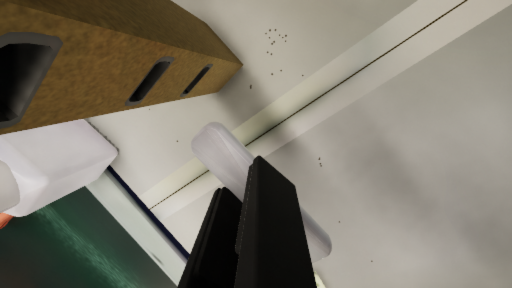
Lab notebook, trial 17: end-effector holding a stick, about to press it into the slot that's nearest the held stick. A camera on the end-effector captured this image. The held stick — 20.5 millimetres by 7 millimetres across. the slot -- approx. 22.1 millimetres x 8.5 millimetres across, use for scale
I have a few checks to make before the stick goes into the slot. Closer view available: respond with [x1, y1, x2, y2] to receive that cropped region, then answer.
[60, 40, 270, 250]
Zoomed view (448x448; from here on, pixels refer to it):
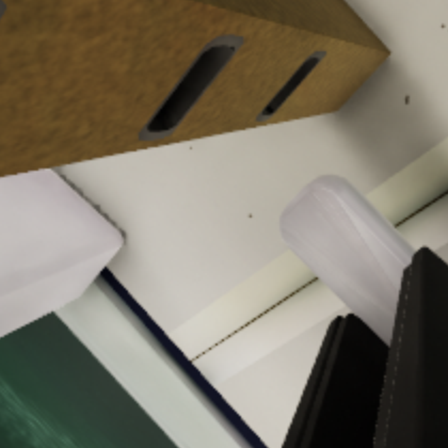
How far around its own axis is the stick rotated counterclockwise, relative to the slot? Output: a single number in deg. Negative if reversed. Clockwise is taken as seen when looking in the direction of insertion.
4.9
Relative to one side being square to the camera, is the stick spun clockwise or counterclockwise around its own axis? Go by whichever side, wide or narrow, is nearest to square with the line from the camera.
Counterclockwise
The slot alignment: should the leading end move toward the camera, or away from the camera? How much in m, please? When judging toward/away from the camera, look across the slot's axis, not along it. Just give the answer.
Toward, 0.0118 m
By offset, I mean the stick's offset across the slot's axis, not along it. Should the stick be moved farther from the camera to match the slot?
No
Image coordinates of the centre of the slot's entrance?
[189, 90]
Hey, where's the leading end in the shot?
[297, 193]
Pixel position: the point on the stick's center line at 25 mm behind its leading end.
[377, 275]
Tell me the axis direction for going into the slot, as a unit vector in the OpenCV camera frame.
[-0.68, -0.72, -0.11]
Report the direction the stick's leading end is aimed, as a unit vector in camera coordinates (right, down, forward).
[-0.68, -0.72, -0.12]
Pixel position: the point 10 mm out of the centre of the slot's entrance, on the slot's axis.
[229, 131]
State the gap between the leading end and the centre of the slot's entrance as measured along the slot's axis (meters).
0.0255 m
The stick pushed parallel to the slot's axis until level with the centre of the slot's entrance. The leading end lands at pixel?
[210, 104]
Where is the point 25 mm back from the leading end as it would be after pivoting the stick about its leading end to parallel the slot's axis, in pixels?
[377, 275]
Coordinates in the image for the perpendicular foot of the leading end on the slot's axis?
[289, 191]
